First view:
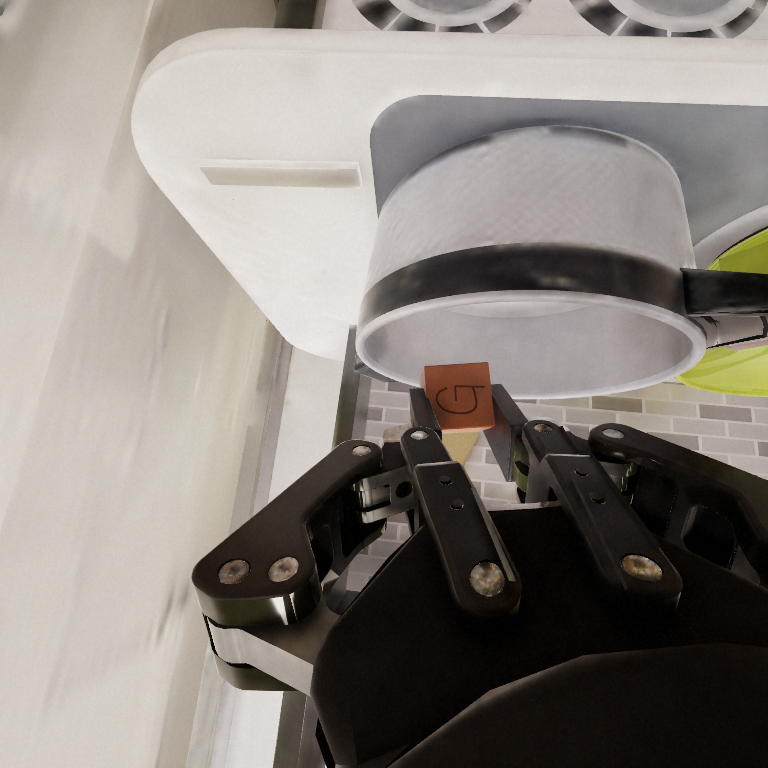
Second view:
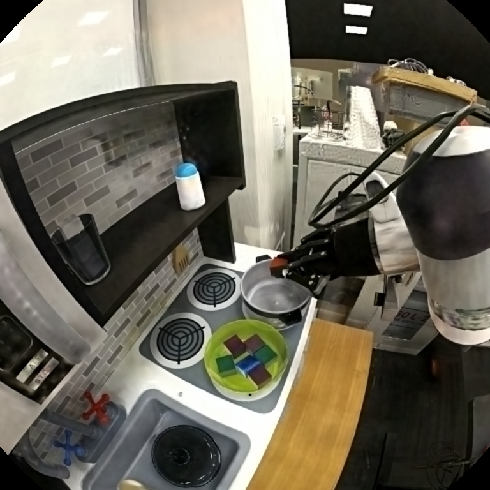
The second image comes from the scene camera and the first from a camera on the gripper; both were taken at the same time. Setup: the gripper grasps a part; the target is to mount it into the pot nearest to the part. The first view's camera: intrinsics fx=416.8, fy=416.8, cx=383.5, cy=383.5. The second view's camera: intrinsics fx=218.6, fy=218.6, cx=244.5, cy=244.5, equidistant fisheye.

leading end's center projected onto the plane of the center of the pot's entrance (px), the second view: [279, 273]
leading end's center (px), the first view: [451, 370]

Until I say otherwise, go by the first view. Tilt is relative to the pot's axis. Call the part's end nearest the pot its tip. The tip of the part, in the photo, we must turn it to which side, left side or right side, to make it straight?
right

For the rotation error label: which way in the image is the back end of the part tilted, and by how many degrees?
Right, 8.6°

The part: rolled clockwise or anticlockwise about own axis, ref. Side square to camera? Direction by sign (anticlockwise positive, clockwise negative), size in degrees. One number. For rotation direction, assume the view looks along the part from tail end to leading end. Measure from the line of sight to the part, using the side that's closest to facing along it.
-9.9
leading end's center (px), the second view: [279, 272]
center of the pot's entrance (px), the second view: [276, 282]
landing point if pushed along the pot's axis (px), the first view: [451, 362]
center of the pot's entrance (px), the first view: [510, 366]
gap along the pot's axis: 3 mm
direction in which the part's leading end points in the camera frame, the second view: [0.19, 0.69, 0.70]
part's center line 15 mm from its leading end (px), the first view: [454, 407]
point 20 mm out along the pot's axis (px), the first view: [508, 415]

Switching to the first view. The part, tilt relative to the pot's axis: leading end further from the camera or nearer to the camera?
nearer

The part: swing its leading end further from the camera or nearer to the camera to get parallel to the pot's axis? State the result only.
further
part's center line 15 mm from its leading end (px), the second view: [279, 266]
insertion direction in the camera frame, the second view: [0.08, 0.79, 0.61]

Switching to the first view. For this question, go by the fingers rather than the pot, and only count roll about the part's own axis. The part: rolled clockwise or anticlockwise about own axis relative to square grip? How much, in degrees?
0.0 degrees
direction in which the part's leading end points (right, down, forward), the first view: [-0.06, -0.98, 0.19]
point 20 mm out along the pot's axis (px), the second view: [276, 274]

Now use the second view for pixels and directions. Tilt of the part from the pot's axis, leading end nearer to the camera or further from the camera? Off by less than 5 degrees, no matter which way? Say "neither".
further

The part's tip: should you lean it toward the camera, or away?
toward
